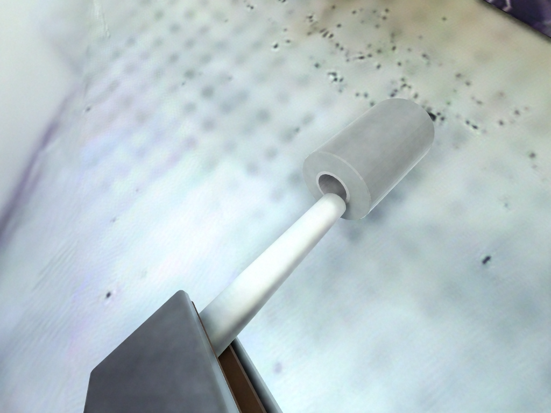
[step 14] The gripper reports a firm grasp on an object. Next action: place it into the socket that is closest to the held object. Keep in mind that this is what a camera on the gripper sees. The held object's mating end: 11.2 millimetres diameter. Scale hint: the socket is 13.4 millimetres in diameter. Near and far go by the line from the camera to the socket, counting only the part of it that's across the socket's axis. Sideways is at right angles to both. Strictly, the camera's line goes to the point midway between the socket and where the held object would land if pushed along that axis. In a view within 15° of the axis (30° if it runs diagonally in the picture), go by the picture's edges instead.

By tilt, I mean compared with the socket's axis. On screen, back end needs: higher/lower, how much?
Higher, 3°

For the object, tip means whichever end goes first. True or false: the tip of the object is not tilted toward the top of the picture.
False

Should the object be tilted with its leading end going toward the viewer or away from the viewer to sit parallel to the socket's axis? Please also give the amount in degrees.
0°
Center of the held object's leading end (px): (336, 201)
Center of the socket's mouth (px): (331, 188)
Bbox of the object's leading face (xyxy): [326, 191, 347, 210]
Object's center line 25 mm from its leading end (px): (293, 246)
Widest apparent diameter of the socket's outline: 35 px
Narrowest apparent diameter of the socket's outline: 20 px
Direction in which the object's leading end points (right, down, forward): [0.70, -0.64, 0.32]
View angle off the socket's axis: 57°
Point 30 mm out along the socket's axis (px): (274, 238)
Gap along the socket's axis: 1.4 mm
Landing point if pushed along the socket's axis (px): (338, 199)
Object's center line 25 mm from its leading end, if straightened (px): (290, 243)
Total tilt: 3°
